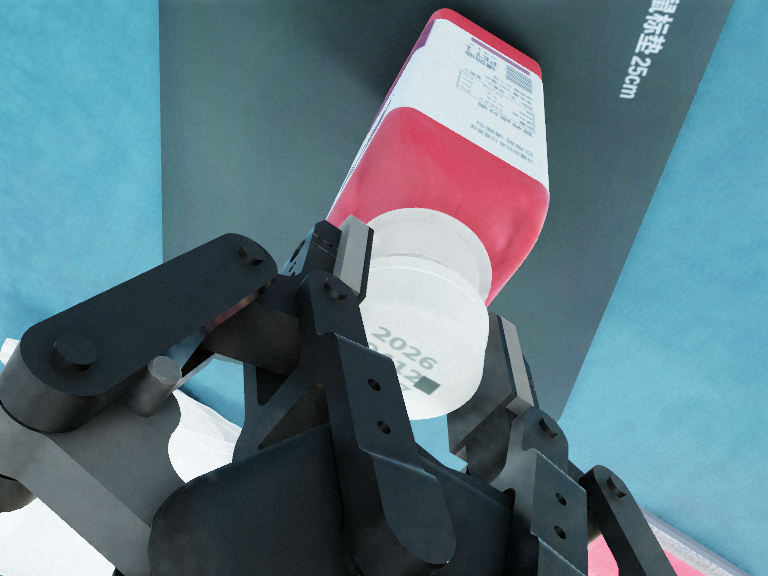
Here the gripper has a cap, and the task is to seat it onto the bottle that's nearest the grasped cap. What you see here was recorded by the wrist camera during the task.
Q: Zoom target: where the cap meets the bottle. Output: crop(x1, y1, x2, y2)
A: crop(260, 180, 530, 450)
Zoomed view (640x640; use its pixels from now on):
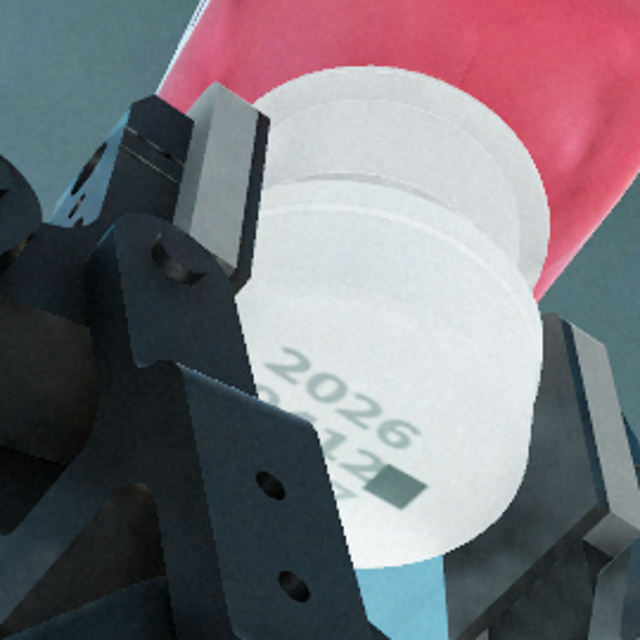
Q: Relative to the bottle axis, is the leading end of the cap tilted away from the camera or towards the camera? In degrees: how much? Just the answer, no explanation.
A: 7° towards
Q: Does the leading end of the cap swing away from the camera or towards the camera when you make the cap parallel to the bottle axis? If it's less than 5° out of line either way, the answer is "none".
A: Away
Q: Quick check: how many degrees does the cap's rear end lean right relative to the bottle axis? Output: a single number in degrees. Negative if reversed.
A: 0
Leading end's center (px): (352, 328)
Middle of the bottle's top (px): (354, 308)
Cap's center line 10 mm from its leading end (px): (337, 394)
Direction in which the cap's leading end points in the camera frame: [0.18, -0.64, 0.75]
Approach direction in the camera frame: [0.16, -0.55, 0.82]
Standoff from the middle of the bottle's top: 0.35 cm
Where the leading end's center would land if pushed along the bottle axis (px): (356, 309)
